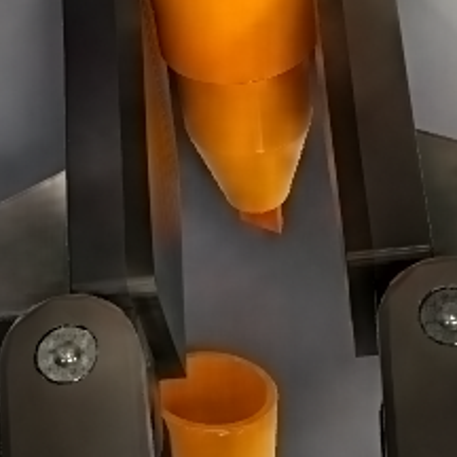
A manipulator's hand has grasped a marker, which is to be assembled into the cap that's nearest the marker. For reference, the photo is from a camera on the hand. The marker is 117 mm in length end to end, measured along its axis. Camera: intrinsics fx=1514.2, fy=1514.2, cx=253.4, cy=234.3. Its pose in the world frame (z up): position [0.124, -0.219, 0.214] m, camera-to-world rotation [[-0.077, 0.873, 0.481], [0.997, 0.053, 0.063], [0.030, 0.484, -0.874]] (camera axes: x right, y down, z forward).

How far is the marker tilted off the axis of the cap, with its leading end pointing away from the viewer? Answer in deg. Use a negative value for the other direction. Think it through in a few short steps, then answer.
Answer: If it were straight, the marker would be seen about 60° from end-on
It's seen about 50° from end-on
Its rear end leans 60 - 50 = 10° toward the viewer, so its leading end points away from the viewer
Answer: +10
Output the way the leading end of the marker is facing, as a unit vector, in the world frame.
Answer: [0.96, 0.18, -0.20]
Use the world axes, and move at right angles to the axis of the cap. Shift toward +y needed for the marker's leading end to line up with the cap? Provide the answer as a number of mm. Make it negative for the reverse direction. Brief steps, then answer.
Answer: Move to the right ≈ -4.9 mm, along [0.00, 1.00, 0.07]
Move away from the viewer ≈ -5.6 mm, along [-0.03, 0.07, -1.00]
y: -4.9 × 1.0 + -5.6 × 0.07 = -5.3 mm
Answer: -5.3
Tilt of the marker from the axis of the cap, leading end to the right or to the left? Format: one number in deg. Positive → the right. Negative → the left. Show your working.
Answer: Leading end at (267, 227)
20 mm back along its center line: (250, 86)
If it were straight, that would be at (282, 69)
The difference has a component of 30.6 px to the left
At about 9.27 px/mm, that's 30.6 / 9.27 = 3.3 mm
Its rear end leans asin(3.3 / 20) = 9° that way, so its leading end points to the right
Answer: +9
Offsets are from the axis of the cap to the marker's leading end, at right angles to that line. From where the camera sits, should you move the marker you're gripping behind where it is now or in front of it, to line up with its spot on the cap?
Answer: In front
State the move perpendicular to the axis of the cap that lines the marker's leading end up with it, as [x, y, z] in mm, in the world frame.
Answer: [0.1, -5.3, 5.2]
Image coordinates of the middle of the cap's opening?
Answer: (210, 389)
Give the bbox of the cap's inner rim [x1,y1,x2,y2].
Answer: [153, 356, 268, 424]
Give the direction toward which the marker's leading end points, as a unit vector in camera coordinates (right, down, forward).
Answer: [0.10, 0.75, 0.65]
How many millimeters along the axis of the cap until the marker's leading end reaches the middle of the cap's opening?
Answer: 19.5 mm
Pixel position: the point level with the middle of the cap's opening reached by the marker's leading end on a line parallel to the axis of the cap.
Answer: (253, 365)
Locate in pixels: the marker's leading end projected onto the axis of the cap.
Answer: (221, 248)
